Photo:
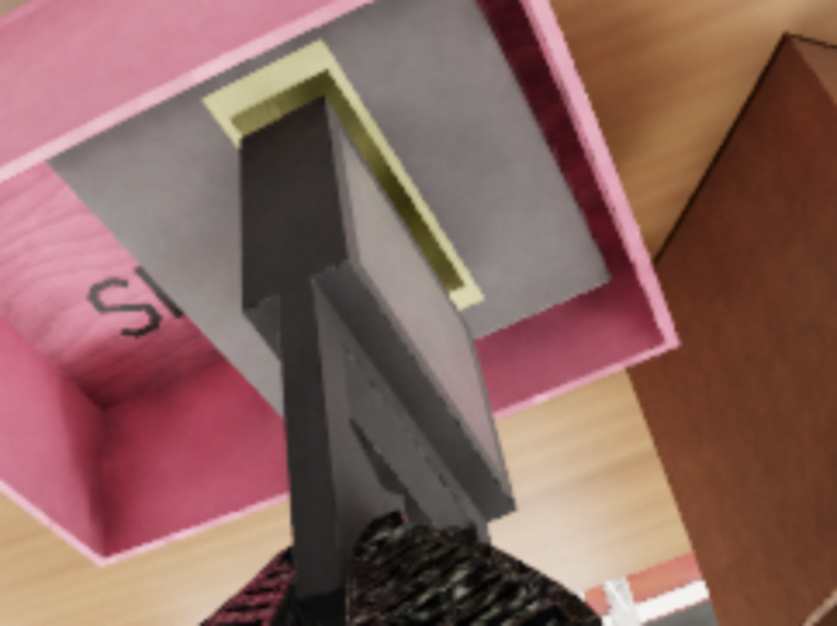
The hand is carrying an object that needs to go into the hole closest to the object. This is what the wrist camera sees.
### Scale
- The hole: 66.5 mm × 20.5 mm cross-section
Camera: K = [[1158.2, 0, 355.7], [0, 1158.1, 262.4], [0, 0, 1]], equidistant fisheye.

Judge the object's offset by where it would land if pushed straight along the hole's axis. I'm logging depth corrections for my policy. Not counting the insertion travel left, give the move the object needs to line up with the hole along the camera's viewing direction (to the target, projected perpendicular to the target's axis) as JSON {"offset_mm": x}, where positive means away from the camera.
{"offset_mm": -3.3}

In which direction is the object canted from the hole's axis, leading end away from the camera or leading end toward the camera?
Away

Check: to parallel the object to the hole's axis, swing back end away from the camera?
Yes

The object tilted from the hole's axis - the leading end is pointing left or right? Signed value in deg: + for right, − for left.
1.4
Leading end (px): (362, 240)
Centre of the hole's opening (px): (357, 208)
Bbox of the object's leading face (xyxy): [238, 93, 470, 364]
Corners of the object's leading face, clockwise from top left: (238, 138), (323, 93), (470, 328), (394, 364)
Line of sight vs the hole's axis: 42.7°
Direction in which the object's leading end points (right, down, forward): [-0.09, -0.58, 0.81]
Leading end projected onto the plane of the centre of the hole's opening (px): (358, 220)
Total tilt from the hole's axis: 9.6°
